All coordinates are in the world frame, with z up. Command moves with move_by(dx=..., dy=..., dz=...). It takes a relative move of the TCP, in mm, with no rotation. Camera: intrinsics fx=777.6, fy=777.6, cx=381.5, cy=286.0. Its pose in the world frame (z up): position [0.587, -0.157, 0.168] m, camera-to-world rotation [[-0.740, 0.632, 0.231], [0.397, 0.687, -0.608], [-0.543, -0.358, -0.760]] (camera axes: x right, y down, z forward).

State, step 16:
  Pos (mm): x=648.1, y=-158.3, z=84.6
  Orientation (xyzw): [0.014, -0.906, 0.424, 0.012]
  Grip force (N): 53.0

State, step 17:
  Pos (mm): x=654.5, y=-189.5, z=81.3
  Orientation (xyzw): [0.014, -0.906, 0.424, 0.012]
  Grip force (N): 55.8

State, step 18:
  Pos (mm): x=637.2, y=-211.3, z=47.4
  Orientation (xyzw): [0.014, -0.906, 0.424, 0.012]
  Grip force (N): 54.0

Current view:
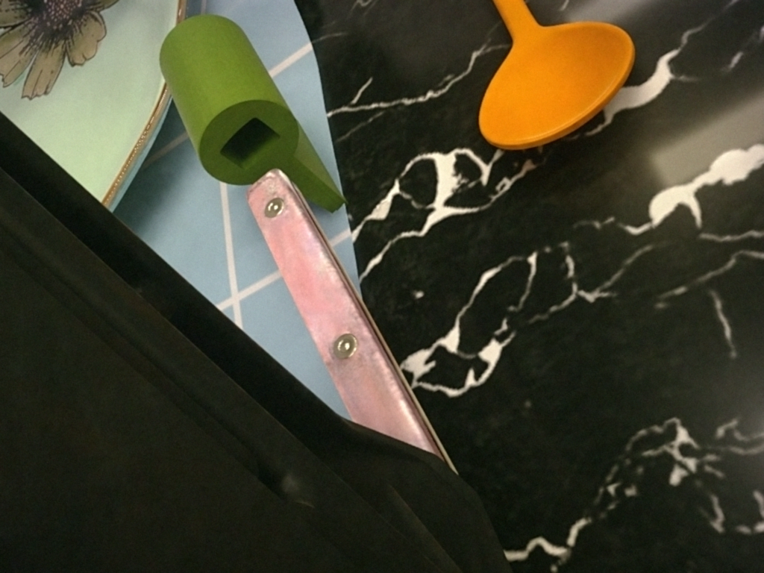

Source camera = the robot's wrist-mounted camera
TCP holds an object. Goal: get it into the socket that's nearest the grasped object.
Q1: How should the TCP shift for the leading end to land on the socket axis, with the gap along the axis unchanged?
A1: move_by(dx=-0.5, dy=0.0, dz=-0.5)
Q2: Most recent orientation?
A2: [0.014, -0.906, 0.424, 0.012]
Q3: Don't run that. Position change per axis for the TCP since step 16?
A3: x=-10.9, y=-53.0, z=-37.2
